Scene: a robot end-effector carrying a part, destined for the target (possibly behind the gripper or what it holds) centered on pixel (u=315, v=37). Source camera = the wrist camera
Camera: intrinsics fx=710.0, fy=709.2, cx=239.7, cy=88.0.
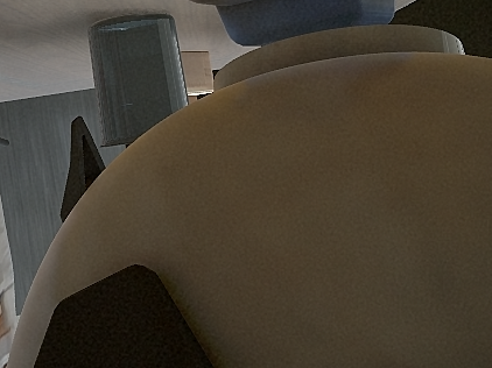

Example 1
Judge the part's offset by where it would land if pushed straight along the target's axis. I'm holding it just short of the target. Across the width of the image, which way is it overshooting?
To the right.

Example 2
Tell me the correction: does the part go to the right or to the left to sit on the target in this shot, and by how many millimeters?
To the left, 3.2 millimeters

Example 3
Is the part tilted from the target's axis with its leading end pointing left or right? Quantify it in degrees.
1.0 deg right

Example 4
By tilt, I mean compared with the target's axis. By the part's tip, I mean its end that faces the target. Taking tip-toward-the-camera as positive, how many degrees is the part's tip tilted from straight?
-14.8 degrees

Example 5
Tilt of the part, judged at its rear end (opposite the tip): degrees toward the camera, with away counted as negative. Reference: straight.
14.8°

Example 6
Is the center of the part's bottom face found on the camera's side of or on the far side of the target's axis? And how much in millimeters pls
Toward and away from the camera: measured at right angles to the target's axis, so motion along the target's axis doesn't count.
Can't tell exactly from this view: probably between 7.0 mm to the camera's side and 6.0 mm to the far side. I'd look again from closer, or from another side.
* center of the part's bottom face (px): (335, 71)
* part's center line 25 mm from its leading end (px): (352, 182)
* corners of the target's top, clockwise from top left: (235, 49), (359, 23), (394, 25), (280, 49)
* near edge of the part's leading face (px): (331, 28)
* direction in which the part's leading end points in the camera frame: [-0.10, -0.95, 0.29]
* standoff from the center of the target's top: 8.3 mm
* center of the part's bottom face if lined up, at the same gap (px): (321, 73)
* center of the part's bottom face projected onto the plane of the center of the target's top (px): (330, 34)
